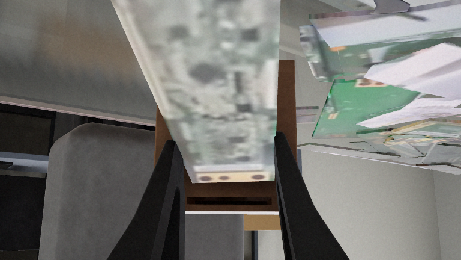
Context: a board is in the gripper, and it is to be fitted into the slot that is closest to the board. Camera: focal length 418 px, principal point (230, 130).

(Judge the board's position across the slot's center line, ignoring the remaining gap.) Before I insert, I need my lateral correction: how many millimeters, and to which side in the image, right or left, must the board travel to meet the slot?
1.7 mm, left
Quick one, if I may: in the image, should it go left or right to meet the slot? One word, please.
left
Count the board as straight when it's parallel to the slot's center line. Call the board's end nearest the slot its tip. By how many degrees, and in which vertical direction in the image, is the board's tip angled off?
16° down
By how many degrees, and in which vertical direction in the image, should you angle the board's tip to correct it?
16° up
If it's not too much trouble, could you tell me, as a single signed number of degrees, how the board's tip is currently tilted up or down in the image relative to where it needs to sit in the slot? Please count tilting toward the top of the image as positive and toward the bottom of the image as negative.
-16°
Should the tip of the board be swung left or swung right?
It should be swung left.
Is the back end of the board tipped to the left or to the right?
left
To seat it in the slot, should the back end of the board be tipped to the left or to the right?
right
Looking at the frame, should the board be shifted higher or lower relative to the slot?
Lower
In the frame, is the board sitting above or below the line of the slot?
Above
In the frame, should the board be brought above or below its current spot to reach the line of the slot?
Below
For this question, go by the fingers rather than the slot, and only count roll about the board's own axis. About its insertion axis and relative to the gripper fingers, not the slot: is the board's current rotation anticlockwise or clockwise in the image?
clockwise
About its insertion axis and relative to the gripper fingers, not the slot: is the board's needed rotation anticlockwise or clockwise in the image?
anticlockwise
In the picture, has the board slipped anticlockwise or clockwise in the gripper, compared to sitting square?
clockwise
